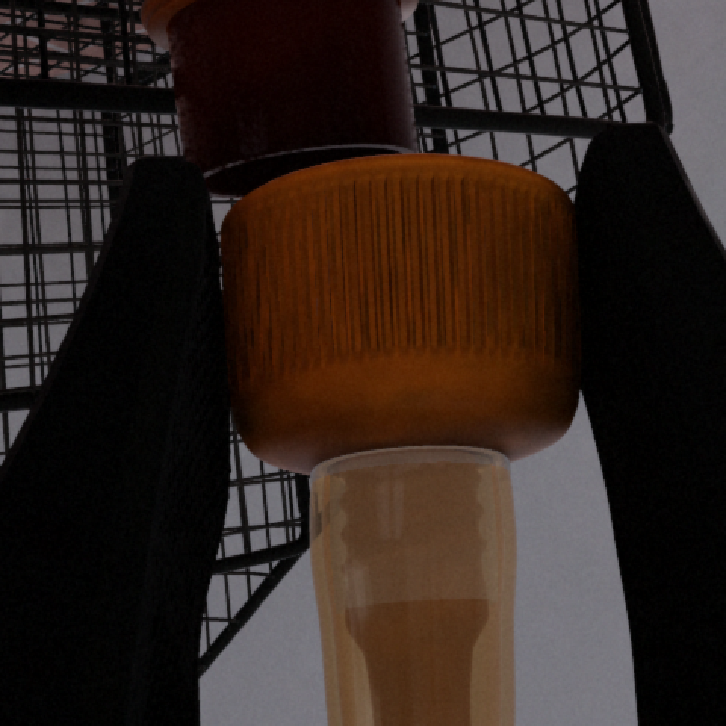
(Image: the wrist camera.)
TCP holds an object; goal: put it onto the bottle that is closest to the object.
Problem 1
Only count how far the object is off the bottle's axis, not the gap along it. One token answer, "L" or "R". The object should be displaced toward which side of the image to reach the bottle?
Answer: L

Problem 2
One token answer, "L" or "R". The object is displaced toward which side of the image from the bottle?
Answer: R

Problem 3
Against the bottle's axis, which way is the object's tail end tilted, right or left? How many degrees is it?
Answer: left, 5.5°

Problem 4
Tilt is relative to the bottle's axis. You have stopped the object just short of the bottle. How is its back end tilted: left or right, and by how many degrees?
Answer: Left, 5.5°

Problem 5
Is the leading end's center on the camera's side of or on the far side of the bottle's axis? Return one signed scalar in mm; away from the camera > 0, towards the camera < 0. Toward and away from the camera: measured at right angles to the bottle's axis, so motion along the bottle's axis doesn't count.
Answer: -14.2

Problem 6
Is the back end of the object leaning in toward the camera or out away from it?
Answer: toward

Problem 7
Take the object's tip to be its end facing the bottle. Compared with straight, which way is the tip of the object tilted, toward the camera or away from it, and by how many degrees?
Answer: Away from the camera, 12.8°

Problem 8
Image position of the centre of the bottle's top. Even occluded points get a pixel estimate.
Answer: [304, 173]

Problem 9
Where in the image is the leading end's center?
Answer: [398, 224]

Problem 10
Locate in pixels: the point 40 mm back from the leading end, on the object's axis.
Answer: [426, 703]

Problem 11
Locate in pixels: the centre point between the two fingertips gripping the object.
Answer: [398, 215]

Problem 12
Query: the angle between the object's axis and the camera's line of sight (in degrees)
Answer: 68.8°

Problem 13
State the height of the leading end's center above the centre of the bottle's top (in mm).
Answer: 8.9 mm

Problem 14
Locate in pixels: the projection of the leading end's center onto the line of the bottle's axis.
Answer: [315, 256]

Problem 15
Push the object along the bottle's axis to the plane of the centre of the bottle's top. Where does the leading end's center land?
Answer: [384, 131]

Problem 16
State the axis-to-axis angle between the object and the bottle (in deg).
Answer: 13.9°
